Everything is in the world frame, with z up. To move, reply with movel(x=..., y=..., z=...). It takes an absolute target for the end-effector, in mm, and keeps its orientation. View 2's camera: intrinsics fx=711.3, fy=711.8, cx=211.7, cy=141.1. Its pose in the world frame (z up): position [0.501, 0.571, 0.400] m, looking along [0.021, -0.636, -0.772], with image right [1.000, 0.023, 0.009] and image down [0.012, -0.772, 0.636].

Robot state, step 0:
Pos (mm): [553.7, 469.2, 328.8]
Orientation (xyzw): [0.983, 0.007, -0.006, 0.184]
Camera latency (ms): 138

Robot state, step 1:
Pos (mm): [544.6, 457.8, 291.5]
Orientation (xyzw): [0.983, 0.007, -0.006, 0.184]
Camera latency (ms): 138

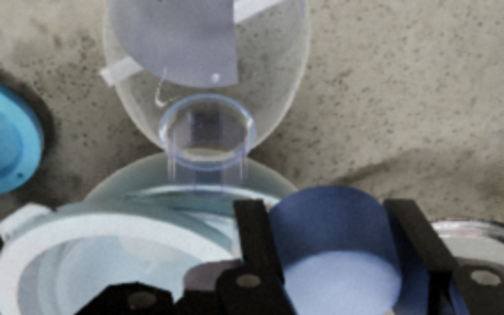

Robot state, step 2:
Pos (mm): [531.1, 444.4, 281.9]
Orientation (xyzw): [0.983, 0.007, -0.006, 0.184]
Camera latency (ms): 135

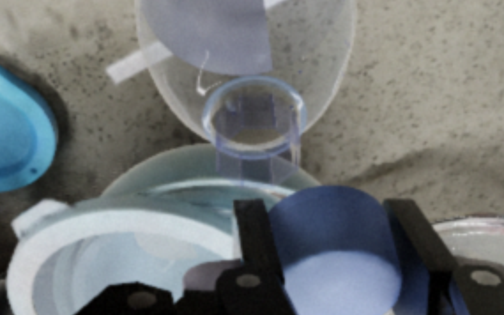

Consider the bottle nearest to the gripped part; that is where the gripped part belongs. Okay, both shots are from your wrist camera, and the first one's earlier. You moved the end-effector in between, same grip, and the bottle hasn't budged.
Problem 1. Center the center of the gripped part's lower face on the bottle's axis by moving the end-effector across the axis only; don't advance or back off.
movel(x=517.7, y=439.4, z=281.9)
